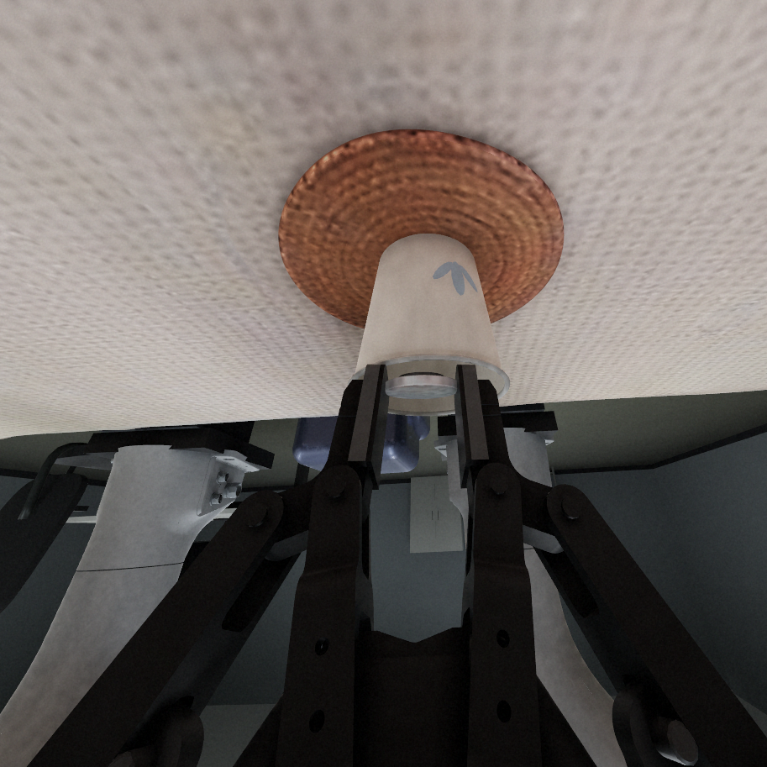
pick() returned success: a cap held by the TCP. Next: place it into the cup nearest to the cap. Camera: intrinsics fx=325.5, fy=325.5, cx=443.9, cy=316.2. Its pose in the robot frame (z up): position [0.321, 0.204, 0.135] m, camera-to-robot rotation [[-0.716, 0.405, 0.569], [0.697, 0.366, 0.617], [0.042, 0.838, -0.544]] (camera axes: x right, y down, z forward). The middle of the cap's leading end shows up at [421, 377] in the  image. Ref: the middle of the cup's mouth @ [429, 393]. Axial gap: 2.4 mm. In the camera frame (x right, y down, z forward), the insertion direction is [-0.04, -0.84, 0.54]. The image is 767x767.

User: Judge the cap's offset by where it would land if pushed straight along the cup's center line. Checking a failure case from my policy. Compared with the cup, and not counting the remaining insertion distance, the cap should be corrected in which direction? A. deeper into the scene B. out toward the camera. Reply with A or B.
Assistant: A

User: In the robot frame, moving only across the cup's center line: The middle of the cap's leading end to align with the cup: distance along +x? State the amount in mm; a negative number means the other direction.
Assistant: +16

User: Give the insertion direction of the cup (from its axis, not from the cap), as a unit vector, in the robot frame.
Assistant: [0.00, 0.00, -1.00]

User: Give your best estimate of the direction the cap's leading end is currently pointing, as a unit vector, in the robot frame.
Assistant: [-0.12, -0.11, -0.99]

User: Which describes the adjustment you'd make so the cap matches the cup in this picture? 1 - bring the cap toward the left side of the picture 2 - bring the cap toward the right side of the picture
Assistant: 2

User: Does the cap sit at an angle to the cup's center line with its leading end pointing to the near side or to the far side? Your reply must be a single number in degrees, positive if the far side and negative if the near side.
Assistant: -9

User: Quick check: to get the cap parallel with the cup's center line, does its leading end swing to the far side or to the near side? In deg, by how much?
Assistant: Far side, 9°

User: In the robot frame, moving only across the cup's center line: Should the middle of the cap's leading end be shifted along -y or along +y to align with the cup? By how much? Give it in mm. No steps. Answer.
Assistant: +y, 19 mm
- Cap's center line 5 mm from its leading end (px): [421, 390]
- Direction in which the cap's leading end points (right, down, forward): [-0.03, -0.92, 0.40]
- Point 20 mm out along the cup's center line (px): [430, 439]
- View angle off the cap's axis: 77°
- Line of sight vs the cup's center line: 70°
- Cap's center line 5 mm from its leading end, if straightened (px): [421, 389]
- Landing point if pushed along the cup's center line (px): [421, 371]
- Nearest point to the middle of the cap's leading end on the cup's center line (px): [429, 398]
